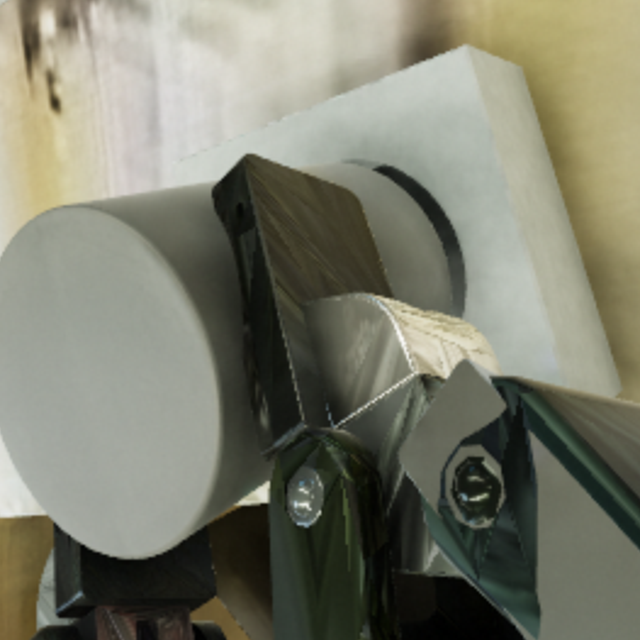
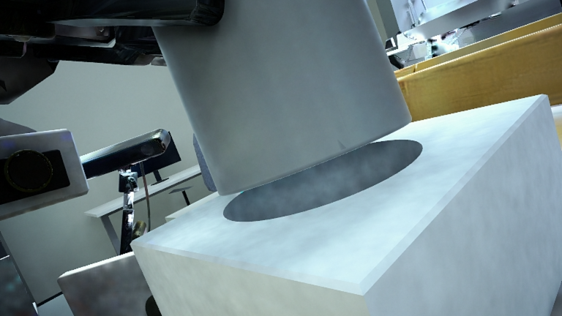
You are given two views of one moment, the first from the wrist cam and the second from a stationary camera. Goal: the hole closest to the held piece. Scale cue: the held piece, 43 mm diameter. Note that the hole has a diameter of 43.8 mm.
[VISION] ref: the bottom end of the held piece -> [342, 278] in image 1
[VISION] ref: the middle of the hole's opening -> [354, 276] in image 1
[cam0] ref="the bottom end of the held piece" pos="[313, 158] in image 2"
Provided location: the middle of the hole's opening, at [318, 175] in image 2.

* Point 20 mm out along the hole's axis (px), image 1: [296, 286]
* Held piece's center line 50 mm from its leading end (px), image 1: [150, 354]
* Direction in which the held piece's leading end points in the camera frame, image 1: [0.59, -0.05, 0.80]
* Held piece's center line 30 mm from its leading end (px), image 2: [262, 28]
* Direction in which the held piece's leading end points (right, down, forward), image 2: [0.37, 0.93, 0.02]
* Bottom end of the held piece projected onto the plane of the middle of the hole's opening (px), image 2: [319, 174]
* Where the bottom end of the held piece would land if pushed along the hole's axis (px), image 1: [352, 276]
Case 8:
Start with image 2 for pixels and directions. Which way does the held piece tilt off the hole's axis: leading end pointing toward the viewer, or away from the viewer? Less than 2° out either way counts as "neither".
Toward
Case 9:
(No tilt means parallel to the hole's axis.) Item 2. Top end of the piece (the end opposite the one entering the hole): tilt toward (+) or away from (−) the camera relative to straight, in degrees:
-7°
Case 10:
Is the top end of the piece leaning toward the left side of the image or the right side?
Left side
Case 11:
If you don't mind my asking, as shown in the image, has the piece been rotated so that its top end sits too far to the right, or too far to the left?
Its top end sits 2° too far to the left.
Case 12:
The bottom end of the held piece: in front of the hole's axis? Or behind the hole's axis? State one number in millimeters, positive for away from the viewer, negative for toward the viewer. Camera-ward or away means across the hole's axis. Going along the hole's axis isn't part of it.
0
